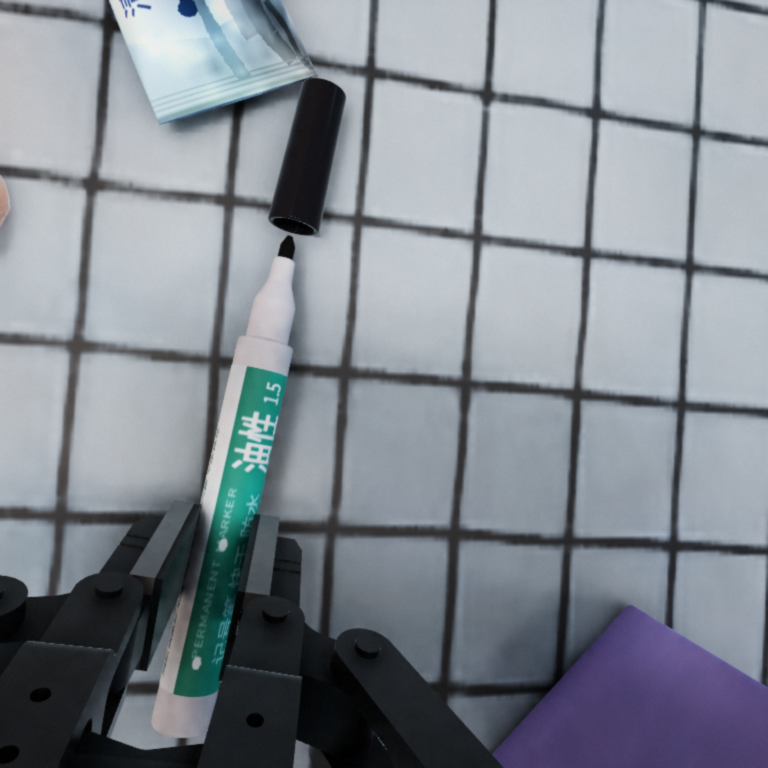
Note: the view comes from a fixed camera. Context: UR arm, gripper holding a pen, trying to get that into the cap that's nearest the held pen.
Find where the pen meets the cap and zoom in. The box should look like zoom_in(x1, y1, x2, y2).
zoom_in(200, 190, 380, 370)
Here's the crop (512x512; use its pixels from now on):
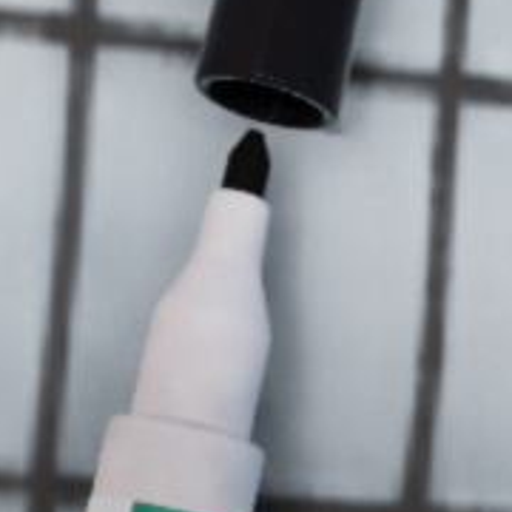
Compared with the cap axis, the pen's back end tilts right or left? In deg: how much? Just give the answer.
0°
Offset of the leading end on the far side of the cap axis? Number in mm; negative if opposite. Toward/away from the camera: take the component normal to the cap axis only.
-2.7
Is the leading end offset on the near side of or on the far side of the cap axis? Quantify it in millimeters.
Near side, 2.7 mm
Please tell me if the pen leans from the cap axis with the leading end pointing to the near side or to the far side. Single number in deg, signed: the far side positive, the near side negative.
4
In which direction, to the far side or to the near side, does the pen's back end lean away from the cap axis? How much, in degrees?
Near side, 4°
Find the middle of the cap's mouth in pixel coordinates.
(265, 104)
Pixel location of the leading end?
(255, 132)
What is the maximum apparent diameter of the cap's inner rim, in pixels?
119 px
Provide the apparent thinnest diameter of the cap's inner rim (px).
33 px
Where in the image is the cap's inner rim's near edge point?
(269, 86)
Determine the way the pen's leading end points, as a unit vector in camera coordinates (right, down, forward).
[0.19, -0.97, 0.13]
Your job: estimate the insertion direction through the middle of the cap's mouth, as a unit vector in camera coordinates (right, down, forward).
[0.21, -0.98, 0.06]
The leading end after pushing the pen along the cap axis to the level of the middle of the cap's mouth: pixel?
(264, 95)
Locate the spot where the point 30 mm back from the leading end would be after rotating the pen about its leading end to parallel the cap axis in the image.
(189, 424)
